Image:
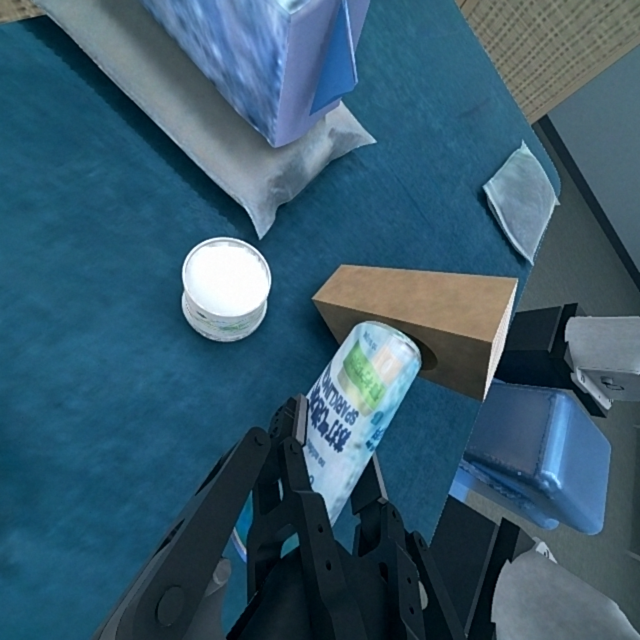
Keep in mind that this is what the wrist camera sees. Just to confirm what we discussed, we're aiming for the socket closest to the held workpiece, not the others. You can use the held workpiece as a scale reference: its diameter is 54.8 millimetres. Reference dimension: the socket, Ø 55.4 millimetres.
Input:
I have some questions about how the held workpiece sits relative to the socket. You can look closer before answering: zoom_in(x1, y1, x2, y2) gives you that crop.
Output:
zoom_in(250, 180, 540, 470)
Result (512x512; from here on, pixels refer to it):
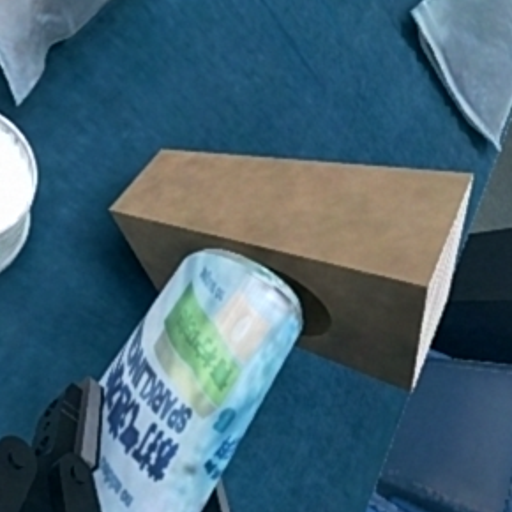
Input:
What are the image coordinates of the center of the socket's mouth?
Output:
[271, 300]
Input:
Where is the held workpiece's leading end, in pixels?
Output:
[246, 283]
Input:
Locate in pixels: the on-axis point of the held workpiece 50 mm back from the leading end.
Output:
[183, 382]
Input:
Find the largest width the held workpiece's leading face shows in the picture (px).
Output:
120 px
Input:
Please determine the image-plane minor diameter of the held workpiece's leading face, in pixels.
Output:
43 px
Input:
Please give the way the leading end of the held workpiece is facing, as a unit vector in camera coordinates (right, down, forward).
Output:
[0.58, -0.77, 0.28]
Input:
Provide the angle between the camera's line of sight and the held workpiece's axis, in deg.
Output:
68 degrees
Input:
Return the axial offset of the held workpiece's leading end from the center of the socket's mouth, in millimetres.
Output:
12 mm
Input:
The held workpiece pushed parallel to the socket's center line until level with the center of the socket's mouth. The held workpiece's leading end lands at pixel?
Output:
[258, 263]
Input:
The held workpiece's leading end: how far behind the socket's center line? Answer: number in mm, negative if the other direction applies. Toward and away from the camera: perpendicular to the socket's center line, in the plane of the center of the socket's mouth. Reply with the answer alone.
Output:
-25
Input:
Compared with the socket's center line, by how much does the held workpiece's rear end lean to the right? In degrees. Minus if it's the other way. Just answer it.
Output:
0
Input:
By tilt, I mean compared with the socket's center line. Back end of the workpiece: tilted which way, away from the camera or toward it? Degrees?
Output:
Away from the camera, 6°
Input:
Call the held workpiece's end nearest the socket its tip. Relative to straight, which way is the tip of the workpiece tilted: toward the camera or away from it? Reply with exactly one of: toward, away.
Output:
toward
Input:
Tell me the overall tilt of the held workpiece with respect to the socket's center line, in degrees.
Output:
6 degrees
